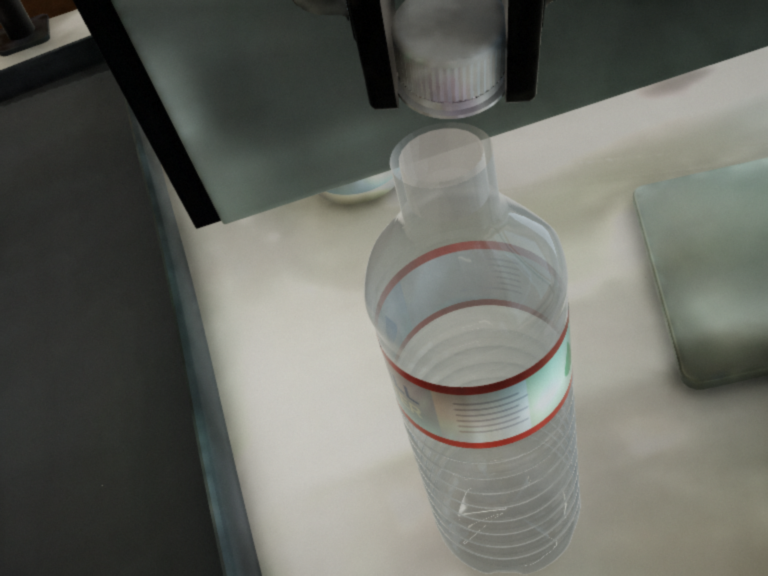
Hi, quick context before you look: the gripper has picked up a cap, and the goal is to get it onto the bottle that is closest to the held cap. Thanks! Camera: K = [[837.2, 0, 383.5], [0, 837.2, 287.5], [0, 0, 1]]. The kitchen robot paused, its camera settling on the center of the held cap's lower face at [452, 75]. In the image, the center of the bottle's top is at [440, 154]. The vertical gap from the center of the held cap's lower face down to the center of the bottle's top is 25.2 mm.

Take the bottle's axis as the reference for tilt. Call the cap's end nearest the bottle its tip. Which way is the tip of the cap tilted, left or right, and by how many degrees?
Left, 4 degrees
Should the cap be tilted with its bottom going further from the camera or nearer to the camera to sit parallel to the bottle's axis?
Nearer
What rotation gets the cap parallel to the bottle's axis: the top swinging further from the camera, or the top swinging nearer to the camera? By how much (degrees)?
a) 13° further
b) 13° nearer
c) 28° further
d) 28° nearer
a
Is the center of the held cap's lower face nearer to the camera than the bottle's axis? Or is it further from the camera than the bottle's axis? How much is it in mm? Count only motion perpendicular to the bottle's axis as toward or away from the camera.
5 mm nearer
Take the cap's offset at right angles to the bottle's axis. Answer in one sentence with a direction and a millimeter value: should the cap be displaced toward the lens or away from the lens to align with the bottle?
It should be displaced 5 mm away from the lens.
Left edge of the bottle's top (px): [398, 162]
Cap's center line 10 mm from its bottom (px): [450, 42]
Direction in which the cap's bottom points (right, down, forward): [0.11, 0.51, 0.85]
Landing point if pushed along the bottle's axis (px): [466, 161]
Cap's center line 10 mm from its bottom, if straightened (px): [446, 37]
